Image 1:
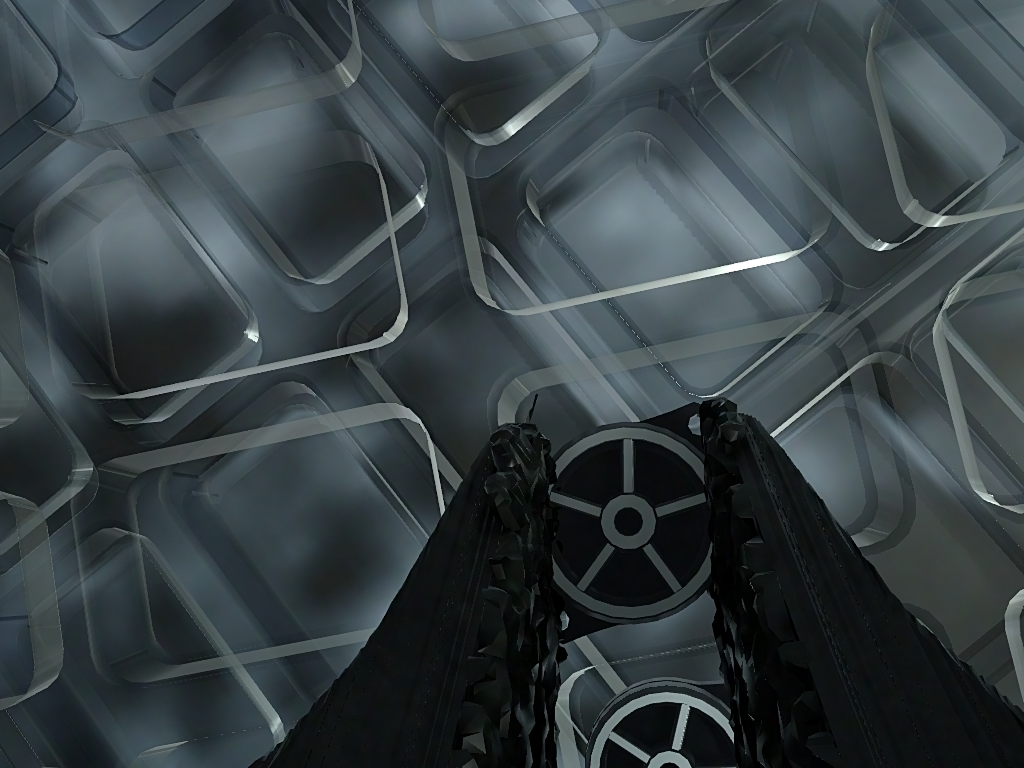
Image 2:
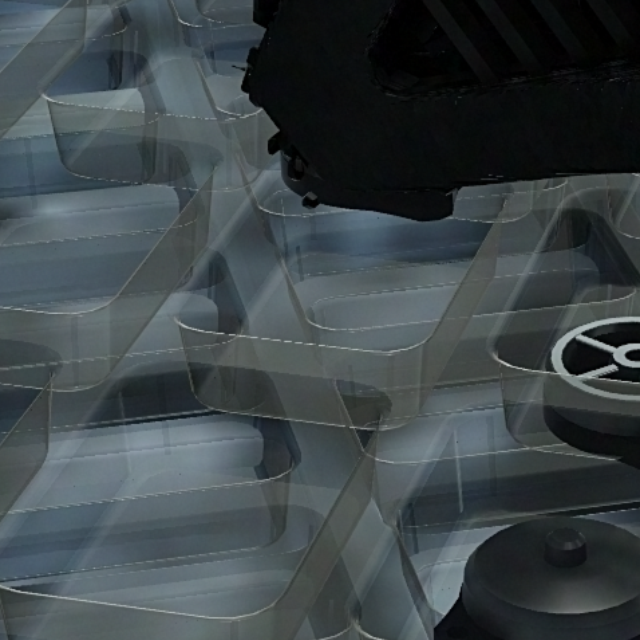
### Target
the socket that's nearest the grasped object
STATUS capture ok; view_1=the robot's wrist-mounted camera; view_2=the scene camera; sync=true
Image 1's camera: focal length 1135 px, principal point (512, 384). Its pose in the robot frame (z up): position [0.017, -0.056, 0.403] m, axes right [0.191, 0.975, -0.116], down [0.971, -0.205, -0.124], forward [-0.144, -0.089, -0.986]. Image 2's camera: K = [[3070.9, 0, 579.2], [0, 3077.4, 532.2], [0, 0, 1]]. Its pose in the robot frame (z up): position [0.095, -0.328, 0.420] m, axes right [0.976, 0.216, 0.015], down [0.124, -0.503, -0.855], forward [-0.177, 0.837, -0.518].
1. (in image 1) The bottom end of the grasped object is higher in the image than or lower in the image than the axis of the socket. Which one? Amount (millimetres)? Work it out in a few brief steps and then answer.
Bottom at (629, 522), socket at (695, 455)
Gap along the axis ≈ 13.3 mm
Pushed straight in, it lands at (631, 522)
Its miss has a component of 67.3 px down in the image
Scale that way ≈ 9.19 px/mm
Offset = 67.3 / 9.19 = 7.3 mm
=> lower, 7.3 mm
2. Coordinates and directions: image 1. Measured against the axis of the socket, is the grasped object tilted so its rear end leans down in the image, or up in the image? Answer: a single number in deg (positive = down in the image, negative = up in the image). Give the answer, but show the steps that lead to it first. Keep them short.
Bottom at (629, 522)
10 mm back along its center line: (627, 521)
If it were straight, that would be at (627, 522)
The difference has a component of 0.9 px up in the image
At about 11.32 px/mm, that's 0.9 / 11.32 = 0.1 mm
Its rear end leans asin(0.1 / 10) = 1° that way, so its bottom points down in the image
=> -1
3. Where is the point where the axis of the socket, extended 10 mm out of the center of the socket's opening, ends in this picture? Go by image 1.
(699, 449)
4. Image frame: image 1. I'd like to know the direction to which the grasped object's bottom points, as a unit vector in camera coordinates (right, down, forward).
[0.12, 0.13, 0.98]
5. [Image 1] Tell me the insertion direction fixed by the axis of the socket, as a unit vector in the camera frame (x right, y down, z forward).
[0.12, 0.12, 0.99]
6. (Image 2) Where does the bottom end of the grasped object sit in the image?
(376, 169)
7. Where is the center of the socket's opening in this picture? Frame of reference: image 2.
(346, 248)
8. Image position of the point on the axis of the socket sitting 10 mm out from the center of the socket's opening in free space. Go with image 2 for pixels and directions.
(344, 160)
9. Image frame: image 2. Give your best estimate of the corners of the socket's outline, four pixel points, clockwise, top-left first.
(284, 154), (516, 179), (417, 353), (160, 323)
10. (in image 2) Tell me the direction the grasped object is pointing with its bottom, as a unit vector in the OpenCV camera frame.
[-0.01, 0.86, 0.51]
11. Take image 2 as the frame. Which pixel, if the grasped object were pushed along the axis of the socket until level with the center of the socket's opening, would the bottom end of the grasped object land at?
(378, 289)
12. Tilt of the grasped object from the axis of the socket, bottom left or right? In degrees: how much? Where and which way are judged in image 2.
0 degrees
